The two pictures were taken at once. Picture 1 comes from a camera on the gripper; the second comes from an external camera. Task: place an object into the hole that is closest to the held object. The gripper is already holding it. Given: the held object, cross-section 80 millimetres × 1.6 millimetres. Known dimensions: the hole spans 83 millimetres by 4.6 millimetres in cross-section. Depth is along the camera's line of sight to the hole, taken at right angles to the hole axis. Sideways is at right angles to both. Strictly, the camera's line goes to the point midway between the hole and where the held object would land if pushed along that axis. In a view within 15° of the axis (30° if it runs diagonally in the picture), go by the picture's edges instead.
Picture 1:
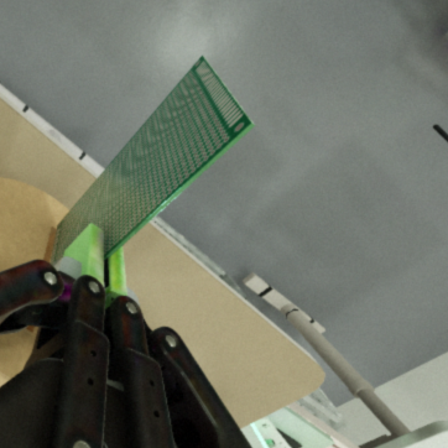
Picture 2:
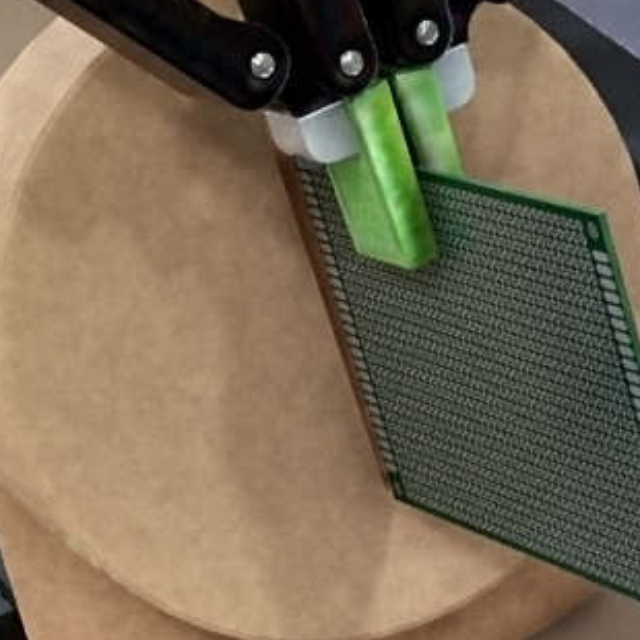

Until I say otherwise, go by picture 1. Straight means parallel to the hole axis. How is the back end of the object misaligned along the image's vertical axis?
Tilted up

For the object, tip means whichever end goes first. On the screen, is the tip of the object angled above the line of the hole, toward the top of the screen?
No

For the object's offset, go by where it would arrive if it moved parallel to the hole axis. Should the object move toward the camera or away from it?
toward

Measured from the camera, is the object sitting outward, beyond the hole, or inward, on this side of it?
Outward

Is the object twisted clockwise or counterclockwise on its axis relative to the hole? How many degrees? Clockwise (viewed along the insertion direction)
0.6° clockwise

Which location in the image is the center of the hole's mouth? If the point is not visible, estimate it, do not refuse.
[43, 272]

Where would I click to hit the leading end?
[50, 265]

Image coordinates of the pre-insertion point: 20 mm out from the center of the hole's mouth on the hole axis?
[65, 256]

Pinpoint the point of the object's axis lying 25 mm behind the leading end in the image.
[74, 239]

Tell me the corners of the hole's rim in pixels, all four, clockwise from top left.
[51, 225], [57, 229], [32, 332], [25, 328]

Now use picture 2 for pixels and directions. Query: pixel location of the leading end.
[345, 319]

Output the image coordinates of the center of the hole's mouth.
[334, 302]

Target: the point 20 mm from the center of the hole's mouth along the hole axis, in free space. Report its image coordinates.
[368, 315]

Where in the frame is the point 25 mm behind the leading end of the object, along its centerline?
[403, 339]

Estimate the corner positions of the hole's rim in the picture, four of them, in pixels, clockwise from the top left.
[260, 115], [281, 107], [406, 484], [387, 492]

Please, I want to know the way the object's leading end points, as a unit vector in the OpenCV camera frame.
[-0.49, -0.15, 0.86]

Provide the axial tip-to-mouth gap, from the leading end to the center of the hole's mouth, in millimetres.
5.3

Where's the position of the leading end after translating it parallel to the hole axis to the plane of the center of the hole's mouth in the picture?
[336, 316]

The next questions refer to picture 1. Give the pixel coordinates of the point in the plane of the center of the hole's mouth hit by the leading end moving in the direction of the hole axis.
[45, 269]
